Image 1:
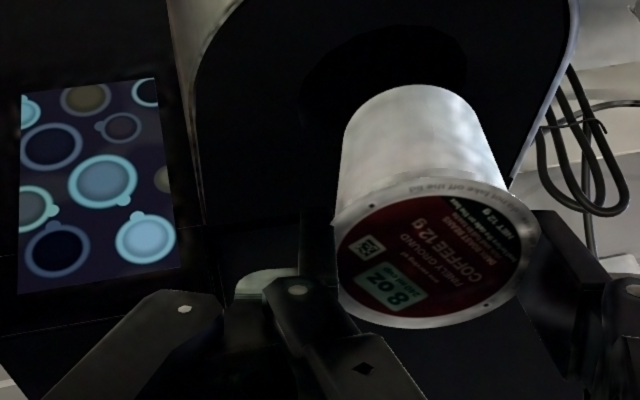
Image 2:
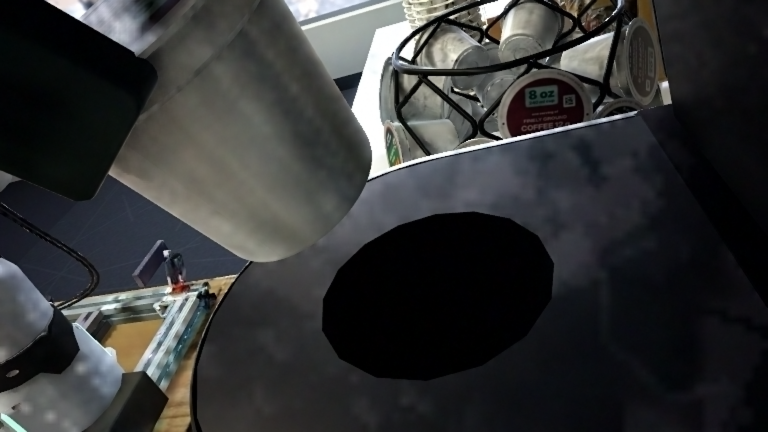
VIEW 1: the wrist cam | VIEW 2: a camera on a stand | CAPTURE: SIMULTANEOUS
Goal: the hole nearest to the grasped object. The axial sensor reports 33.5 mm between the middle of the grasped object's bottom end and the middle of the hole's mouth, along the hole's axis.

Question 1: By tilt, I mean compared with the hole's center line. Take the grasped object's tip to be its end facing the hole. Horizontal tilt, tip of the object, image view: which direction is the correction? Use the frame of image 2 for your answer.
Left

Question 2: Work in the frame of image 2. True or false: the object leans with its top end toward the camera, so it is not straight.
True
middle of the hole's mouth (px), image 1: (382, 91)
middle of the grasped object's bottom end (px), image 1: (410, 136)
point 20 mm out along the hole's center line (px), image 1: (400, 140)
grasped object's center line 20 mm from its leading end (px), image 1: (417, 186)
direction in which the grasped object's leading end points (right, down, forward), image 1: [0.00, -0.69, 0.72]
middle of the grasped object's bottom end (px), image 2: (301, 193)
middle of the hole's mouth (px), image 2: (431, 283)
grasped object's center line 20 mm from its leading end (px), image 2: (236, 125)
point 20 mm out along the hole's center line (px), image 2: (409, 216)
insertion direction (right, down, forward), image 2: [0.29, 0.80, 0.53]
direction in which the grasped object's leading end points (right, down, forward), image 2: [0.49, 0.58, 0.65]
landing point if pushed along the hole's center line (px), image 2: (353, 307)
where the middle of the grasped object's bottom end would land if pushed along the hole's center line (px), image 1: (376, 48)

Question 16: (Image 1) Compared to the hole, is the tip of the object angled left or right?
Right.

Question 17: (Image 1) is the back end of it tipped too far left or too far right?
left
